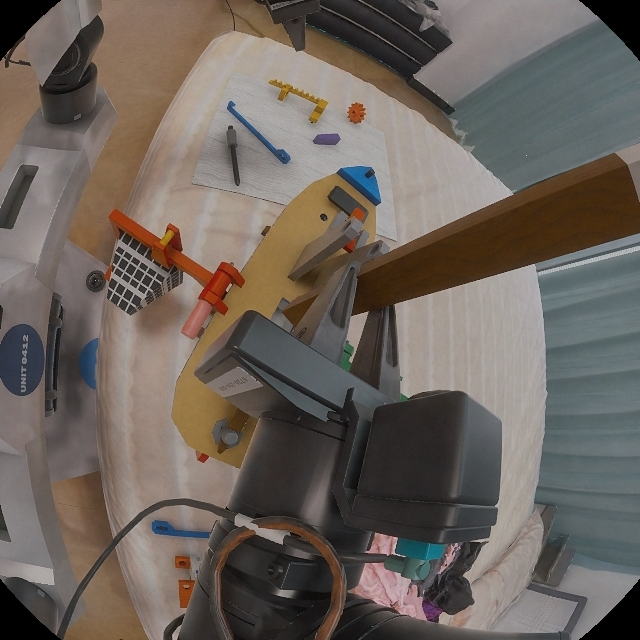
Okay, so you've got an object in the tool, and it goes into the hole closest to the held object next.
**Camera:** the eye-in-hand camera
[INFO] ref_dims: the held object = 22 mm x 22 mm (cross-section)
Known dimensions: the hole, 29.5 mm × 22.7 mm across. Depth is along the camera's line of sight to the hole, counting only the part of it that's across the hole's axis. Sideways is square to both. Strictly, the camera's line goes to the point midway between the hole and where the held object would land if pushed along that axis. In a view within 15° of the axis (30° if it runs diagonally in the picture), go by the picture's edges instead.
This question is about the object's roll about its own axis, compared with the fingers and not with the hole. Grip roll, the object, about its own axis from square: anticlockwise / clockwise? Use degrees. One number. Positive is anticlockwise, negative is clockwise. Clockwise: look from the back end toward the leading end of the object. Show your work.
Across its leading end, its midline runs from (288, 304) to (305, 322)
Square in the fingers, that would run from (287, 306) to (306, 320)
So it's rolled about 15° clockwise
=> -15

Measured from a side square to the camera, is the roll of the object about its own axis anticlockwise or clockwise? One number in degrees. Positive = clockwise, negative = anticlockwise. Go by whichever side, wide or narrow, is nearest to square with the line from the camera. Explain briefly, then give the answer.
Across its leading end, its midline runs from (288, 304) to (305, 322)
Square to the camera, that would run from (292, 301) to (301, 325)
So it's rolled about 22° anticlockwise
=> -22

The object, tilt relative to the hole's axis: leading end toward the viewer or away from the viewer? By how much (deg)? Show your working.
If it were straight, the object would be seen about 27° from end-on
It's seen about 28° from end-on
Its back end leans 28 - 27 = 1° away from the viewer, so its leading end points toward the viewer
=> 1° toward

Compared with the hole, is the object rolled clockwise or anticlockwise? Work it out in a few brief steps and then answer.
Across its leading end, its midline runs from (288, 304) to (305, 322)
Matched to the hole, that would run from (286, 306) to (306, 320)
So it's rolled about 16° clockwise
=> Clockwise

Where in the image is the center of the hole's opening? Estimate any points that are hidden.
(285, 317)

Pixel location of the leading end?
(297, 313)

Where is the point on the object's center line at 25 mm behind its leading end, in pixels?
(310, 307)

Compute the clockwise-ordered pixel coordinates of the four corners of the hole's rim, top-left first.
(282, 297), (302, 310), (288, 338), (267, 325)

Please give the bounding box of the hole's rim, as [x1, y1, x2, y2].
[267, 297, 302, 338]

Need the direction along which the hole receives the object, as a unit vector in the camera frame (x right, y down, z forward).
[-0.49, 0.15, 0.86]

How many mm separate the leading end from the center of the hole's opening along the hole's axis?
26.6 mm

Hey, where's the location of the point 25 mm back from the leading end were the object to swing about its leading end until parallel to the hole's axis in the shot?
(310, 307)

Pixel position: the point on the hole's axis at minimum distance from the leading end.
(297, 312)

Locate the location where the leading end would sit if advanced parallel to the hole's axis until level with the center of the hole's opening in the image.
(285, 318)
